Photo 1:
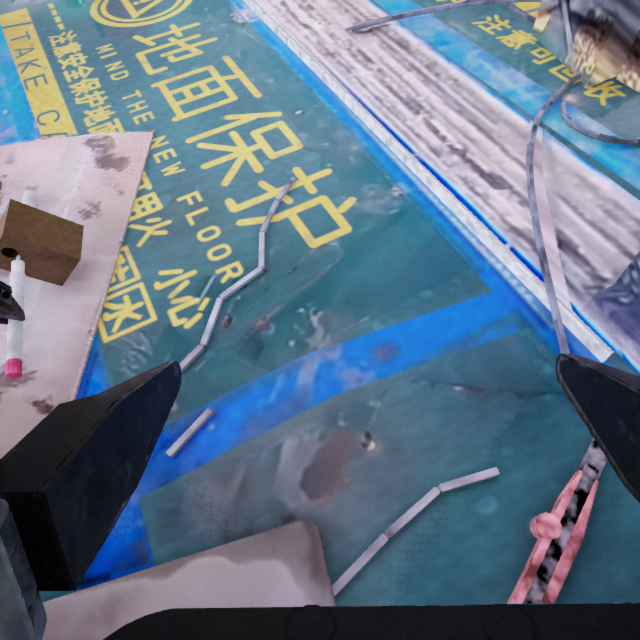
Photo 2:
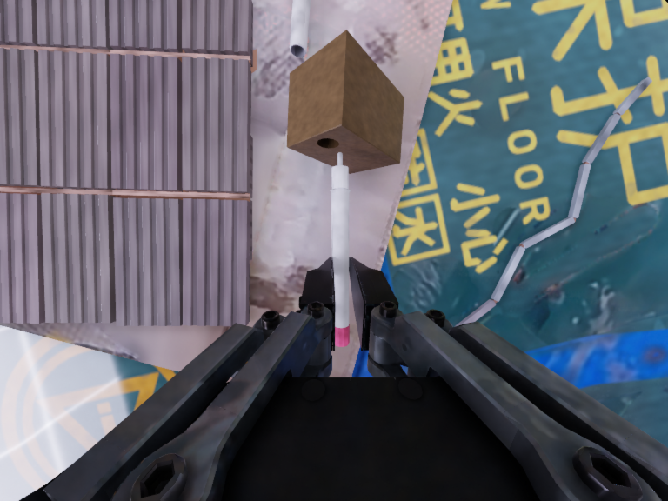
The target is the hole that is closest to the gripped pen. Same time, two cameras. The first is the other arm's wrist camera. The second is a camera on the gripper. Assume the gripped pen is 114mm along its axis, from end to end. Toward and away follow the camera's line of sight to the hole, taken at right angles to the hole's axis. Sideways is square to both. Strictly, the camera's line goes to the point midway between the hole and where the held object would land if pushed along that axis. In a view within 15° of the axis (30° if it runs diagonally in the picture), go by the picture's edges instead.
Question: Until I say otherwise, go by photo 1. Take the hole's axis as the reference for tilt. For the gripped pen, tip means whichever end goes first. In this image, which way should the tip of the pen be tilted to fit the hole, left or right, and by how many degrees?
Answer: Right, 5 degrees
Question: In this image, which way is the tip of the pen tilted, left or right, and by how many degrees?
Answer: Left, 5 degrees
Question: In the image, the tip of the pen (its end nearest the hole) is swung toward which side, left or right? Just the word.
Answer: left
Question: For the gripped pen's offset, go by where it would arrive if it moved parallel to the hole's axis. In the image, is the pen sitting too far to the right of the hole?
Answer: Yes
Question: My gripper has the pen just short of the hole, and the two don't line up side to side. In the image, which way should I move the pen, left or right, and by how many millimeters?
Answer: Left, 6 mm
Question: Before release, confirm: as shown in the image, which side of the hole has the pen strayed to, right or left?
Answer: Right
